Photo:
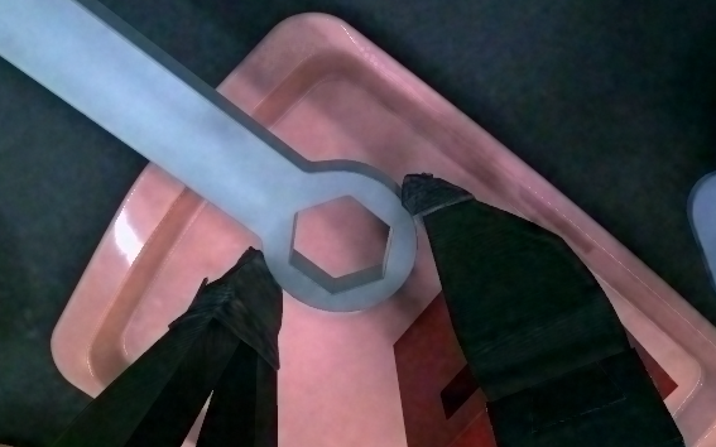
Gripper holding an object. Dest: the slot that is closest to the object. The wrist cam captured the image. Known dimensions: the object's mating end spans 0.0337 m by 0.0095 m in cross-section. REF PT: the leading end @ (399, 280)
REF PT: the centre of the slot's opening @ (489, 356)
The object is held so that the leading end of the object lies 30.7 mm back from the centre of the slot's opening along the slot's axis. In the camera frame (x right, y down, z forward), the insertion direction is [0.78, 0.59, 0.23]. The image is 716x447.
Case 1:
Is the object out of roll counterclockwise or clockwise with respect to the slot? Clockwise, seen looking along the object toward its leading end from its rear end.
clockwise

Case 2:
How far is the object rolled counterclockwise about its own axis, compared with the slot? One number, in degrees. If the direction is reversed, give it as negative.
-6

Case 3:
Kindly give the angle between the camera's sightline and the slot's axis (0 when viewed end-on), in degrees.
62°

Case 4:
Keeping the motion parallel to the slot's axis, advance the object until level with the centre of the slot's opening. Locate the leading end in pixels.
(488, 345)

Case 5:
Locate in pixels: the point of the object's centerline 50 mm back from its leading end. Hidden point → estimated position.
(236, 160)

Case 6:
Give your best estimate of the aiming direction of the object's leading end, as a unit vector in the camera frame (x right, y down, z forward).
[0.77, 0.58, 0.25]

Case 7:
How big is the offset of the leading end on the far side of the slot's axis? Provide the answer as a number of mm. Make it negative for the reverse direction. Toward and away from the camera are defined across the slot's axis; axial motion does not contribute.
4

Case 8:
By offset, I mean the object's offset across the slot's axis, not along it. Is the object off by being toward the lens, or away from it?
Away from the lens, 4 mm.
